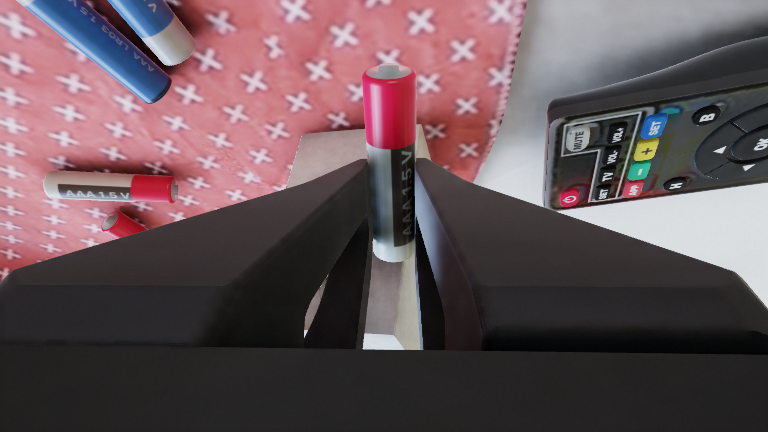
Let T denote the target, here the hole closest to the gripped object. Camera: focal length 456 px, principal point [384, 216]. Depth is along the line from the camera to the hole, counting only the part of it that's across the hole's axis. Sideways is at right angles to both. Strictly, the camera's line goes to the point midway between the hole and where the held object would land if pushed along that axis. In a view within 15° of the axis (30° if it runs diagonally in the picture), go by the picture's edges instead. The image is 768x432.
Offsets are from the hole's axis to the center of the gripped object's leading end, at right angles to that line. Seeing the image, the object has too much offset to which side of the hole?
The right
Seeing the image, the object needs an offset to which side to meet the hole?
The left
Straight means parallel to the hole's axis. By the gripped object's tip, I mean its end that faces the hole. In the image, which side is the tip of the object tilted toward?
Left
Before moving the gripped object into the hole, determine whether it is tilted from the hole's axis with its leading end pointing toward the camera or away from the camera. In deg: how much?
toward, 13°
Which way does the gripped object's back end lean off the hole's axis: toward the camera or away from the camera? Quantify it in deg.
away, 13°
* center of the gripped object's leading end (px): [394, 250]
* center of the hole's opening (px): [339, 290]
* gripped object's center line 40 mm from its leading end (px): [389, 88]
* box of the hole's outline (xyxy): [319, 270, 360, 310]
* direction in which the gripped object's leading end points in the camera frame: [0.04, 0.82, 0.58]
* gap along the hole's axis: 8.7 mm
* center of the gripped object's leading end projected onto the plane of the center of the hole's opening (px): [402, 265]
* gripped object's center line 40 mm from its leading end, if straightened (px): [339, 140]
